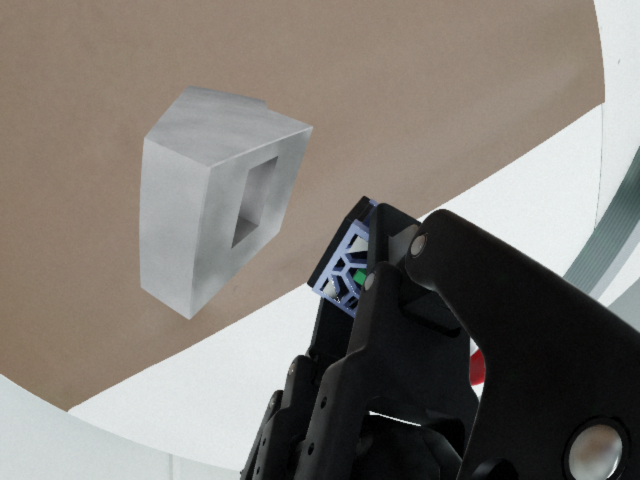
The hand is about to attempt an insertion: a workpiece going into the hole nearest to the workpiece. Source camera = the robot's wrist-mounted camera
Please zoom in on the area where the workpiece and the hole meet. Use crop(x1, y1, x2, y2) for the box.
crop(150, 90, 380, 320)
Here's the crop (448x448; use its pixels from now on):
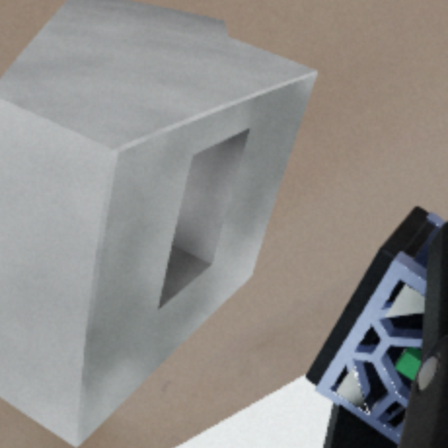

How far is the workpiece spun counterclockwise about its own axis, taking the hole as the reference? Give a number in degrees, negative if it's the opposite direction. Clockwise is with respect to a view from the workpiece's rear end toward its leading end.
+4

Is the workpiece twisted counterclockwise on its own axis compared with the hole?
Yes

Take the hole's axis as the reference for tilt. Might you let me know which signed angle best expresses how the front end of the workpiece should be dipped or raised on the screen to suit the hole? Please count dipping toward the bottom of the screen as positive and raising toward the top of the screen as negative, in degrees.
+7°

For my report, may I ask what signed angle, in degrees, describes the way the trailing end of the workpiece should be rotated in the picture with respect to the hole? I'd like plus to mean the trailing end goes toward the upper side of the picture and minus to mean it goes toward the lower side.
+7°

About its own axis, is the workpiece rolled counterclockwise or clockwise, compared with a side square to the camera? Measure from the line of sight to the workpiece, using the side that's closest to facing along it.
Counterclockwise

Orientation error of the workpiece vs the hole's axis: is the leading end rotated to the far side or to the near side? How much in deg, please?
Near side, 1°

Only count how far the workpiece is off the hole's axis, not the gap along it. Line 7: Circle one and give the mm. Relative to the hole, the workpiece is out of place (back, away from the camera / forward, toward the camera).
Forward, toward the camera, 4.0 mm

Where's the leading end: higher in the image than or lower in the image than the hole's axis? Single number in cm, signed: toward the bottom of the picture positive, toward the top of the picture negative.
-0.01

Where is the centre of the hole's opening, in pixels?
(203, 217)

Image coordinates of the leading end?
(359, 292)

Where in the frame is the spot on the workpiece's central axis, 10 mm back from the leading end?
(402, 320)

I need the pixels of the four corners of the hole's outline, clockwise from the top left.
(192, 155), (250, 127), (212, 264), (157, 310)

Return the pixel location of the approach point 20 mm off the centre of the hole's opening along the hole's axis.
(286, 257)

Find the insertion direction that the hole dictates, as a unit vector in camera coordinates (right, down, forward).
[-0.89, -0.44, 0.12]

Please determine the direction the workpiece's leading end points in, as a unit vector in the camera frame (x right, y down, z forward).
[-0.83, -0.55, 0.11]

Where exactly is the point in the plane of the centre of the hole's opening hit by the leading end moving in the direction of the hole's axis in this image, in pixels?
(197, 213)

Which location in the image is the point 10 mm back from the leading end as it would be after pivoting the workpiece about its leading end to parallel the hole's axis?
(405, 314)
